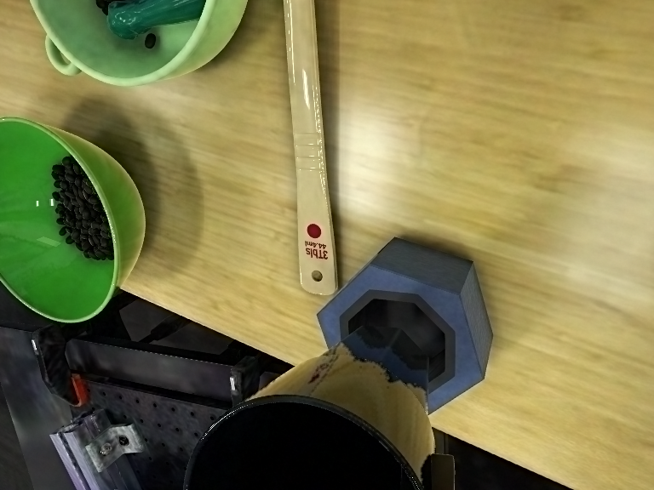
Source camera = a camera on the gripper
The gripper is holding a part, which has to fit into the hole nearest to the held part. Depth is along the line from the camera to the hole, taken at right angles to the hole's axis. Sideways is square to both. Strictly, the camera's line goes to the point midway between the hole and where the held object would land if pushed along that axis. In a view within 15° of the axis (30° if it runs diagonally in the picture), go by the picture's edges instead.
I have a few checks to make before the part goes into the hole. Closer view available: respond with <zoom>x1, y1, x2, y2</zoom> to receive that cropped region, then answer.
<zoom>170, 180, 480, 490</zoom>
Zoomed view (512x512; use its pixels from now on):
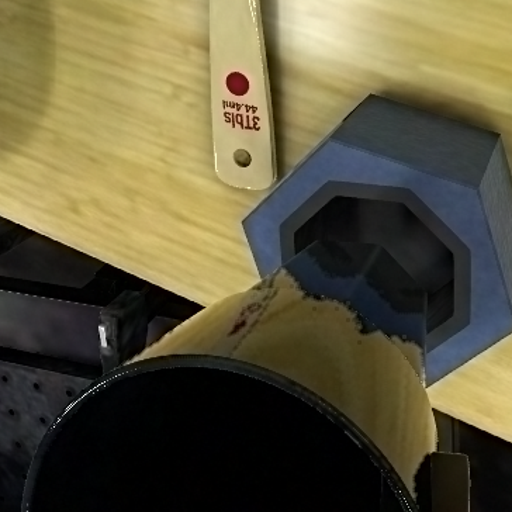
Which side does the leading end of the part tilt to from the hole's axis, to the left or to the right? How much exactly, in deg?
0°
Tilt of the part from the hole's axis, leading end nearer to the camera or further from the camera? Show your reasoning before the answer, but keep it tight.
Leading end at x=348, y=317
50 mm back along its center line: x=315, y=379
If it were straight, that would be at x=293, y=415
The difference has a component of 36.7 px nearer to the camera
At about 2.76 px/mm, that's 36.7 / 2.76 = 13.3 mm
Its rear end leans asin(13.3 / 50) = 15° that way, so its leading end points further from the camera
Final answer: Further
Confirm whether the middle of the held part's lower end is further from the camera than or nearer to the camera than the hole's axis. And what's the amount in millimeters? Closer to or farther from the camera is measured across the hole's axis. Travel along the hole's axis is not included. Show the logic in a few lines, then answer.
Leading end at x=348, y=317, hole at x=371, y=273
Gap along the axis ≈ 29.4 mm
Pushed straight in, it lands at x=372, y=273
Its miss has a component of 0.8 px nearer to the camera
Scale that way ≈ 2.3 px/mm
Offset = 0.8 / 2.3 = 0.3 mm
Final answer: Nearer, 0.3 mm
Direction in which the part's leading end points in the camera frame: [0.29, -0.08, 0.95]
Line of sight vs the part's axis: 22°
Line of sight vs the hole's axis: 34°
